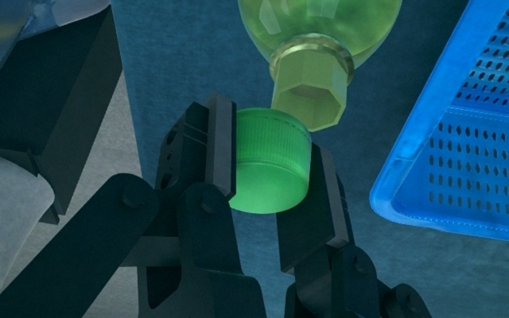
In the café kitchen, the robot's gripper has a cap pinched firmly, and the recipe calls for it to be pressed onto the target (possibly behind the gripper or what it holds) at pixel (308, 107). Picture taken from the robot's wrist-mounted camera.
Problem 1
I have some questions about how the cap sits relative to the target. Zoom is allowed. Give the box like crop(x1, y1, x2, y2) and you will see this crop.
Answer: crop(160, 0, 390, 230)
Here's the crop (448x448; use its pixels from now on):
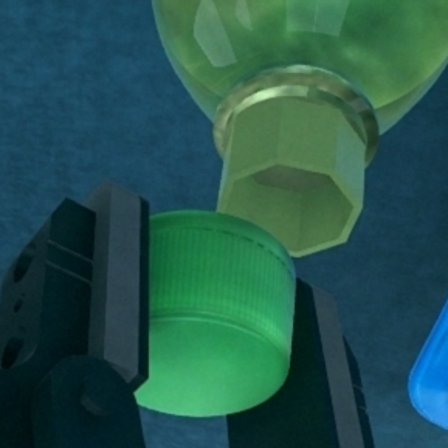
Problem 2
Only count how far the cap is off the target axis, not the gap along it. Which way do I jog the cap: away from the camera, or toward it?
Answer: away
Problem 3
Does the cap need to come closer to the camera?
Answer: No.
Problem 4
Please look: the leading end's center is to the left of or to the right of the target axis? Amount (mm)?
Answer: 14 mm left
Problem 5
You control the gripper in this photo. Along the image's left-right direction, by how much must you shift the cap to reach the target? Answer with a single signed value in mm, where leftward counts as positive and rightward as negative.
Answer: -14 mm
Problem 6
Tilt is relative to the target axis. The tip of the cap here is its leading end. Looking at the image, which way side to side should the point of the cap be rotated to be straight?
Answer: Right
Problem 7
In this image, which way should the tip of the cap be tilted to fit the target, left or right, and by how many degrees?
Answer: Right, 3 degrees
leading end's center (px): x=198, y=273
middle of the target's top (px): x=289, y=209
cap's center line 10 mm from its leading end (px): x=194, y=324
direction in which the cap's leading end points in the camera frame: [0.07, -0.81, 0.58]
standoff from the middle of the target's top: 19 mm
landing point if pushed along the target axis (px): x=211, y=187
